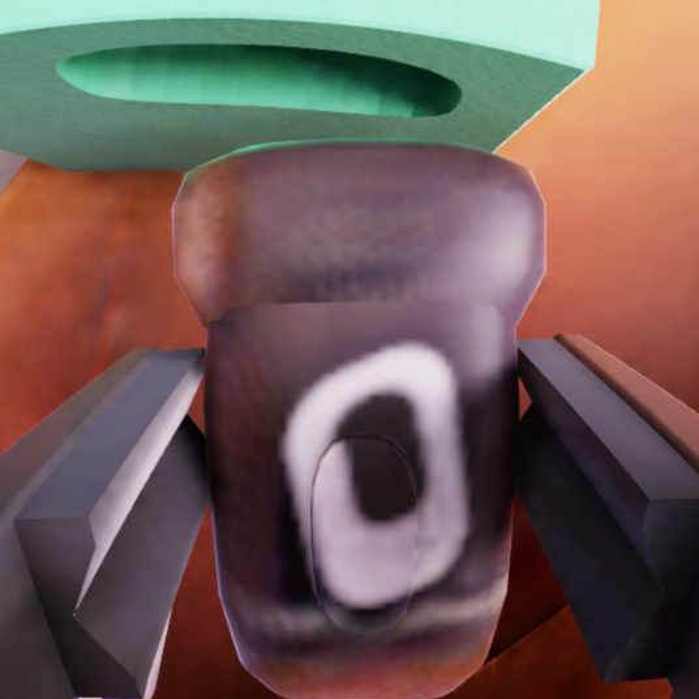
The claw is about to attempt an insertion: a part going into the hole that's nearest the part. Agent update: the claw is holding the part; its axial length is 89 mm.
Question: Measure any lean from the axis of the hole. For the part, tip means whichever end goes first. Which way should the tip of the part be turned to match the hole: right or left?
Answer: Right
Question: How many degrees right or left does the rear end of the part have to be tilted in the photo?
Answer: 7.8° left.
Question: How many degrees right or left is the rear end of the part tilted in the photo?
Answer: 7.8° right.
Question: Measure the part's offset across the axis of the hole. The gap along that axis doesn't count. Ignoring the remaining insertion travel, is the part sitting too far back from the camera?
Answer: Yes.
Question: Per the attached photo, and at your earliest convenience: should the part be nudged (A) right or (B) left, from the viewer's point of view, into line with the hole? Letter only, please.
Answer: B
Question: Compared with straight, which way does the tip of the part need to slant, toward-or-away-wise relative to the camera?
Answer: Toward the camera
